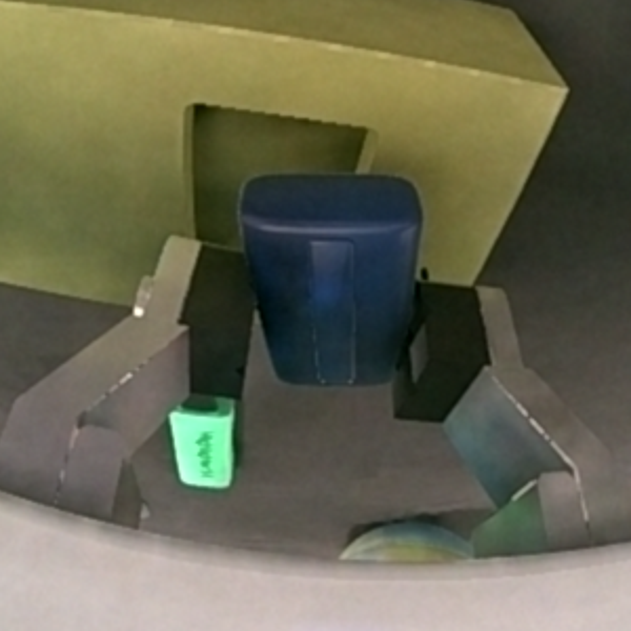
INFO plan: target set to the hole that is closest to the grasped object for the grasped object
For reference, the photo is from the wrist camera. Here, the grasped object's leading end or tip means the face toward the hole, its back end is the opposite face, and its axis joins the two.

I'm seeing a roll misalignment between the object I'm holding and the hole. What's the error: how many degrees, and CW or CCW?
12° CCW
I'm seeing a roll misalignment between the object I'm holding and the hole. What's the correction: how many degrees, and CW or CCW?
12° CW
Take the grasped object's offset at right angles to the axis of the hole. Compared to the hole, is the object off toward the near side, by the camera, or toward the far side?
Toward the far side, 3.7 mm.
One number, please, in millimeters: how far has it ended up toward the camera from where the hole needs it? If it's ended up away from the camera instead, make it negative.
-3.7 mm
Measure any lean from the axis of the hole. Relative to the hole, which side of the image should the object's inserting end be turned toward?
Left
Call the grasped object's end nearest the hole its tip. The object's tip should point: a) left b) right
a
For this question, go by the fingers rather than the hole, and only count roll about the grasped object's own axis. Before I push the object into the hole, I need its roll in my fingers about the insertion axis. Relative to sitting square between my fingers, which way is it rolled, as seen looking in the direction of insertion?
Counterclockwise
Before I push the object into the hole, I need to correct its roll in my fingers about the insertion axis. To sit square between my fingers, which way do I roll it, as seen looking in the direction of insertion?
Clockwise
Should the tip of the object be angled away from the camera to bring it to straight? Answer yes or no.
no
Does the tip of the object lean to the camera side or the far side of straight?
It leans to the far side, by 4°.
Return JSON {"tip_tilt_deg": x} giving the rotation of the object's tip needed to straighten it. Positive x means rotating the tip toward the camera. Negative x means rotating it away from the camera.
{"tip_tilt_deg": 4}
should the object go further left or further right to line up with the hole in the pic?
further left
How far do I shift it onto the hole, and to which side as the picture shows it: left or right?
10.9 mm to the left
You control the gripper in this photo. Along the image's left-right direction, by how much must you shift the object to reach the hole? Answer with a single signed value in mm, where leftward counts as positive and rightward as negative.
+10.9 mm
